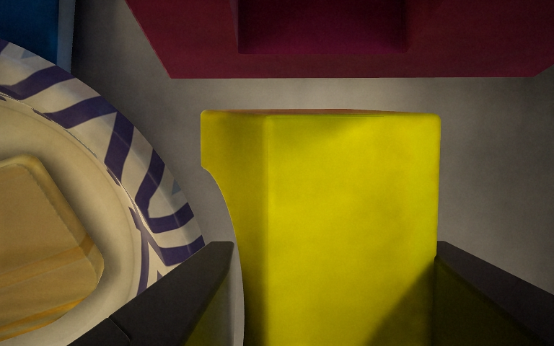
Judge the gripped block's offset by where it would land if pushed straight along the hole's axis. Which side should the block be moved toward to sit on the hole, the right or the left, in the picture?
right

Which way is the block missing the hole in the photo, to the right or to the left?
It's missing it to the left.

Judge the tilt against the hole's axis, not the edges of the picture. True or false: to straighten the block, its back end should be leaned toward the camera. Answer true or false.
true

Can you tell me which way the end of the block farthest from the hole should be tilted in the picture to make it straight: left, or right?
Right

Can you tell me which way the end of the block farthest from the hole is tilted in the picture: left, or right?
Left
